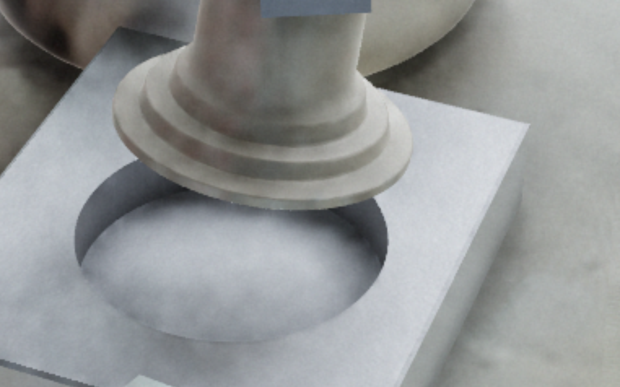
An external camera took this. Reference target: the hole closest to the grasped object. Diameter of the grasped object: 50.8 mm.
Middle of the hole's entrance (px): (231, 234)
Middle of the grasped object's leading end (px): (262, 128)
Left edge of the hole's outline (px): (74, 233)
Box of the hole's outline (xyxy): [75, 139, 388, 341]
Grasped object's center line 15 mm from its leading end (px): (275, 50)
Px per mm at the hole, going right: 5.7
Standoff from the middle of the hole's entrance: 23.5 mm
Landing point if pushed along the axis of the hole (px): (260, 235)

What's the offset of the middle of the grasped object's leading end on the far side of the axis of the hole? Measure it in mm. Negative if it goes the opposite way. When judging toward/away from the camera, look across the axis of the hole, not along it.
-0.3

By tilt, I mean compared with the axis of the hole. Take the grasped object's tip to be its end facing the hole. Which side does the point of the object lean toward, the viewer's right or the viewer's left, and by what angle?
The viewer's left, 8°

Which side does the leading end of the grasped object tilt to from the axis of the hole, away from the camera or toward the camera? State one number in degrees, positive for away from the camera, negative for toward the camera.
-7
